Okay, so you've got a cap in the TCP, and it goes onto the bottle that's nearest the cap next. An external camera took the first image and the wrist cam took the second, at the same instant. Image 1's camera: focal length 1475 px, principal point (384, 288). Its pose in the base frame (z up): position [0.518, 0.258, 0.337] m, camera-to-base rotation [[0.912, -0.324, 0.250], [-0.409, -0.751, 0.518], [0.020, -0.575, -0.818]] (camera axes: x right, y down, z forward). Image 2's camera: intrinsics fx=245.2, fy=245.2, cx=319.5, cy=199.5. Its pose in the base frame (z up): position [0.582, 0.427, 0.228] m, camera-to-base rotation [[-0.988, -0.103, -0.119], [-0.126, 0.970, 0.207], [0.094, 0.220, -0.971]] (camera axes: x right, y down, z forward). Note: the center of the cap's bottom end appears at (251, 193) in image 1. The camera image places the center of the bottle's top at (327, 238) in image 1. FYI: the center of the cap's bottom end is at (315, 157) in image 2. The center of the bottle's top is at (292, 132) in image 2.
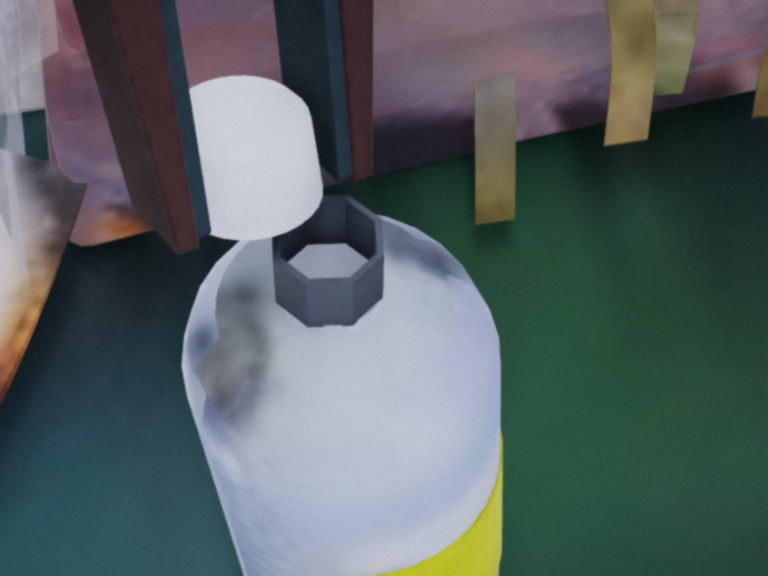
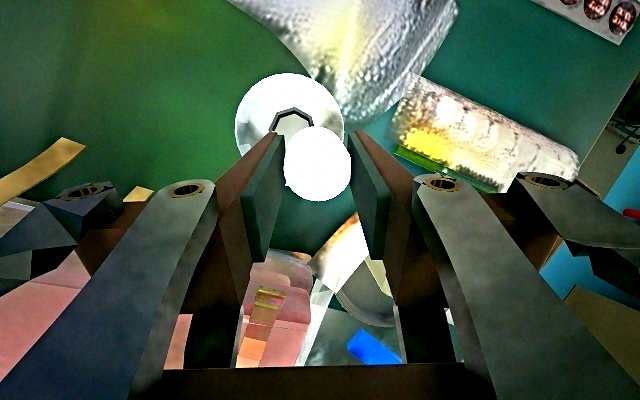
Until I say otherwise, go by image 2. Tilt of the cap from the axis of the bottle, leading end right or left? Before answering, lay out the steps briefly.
Leading end at (315, 157)
10 mm back along its center line: (315, 163)
If it were straight, that would be at (317, 158)
The difference has a component of 1.6 px left
At about 2.32 px/mm, that's 1.6 / 2.32 = 0.7 mm
Its upper end leans asin(0.7 / 10) = 4° that way, so its leading end points right
Answer: right
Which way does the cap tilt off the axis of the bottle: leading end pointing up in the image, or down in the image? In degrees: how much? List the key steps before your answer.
Leading end at (315, 157)
10 mm back along its center line: (315, 163)
If it were straight, that would be at (317, 158)
The difference has a component of 4.7 px down in the image
At about 2.35 px/mm, that's 4.7 / 2.35 = 2.0 mm
Its upper end leans asin(2.0 / 10) = 12° that way, so its leading end points up in the image
Answer: 12° up
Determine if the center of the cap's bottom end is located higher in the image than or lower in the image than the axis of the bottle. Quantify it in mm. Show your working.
Leading end at (315, 157), bottle at (292, 132)
Gap along the axis ≈ 8.3 mm
Pushed straight on, it lands at (314, 156)
Its miss has a component of 24.0 px down in the image
Scale that way ≈ 2.08 px/mm
Offset = 24.0 / 2.08 = 11.5 mm
Answer: 11.5 mm lower
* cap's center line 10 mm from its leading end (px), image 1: (246, 152)
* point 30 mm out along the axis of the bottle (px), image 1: (326, 138)
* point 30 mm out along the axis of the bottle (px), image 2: (291, 128)
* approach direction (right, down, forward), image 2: [-0.09, -0.22, 0.97]
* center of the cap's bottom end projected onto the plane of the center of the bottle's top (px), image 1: (253, 219)
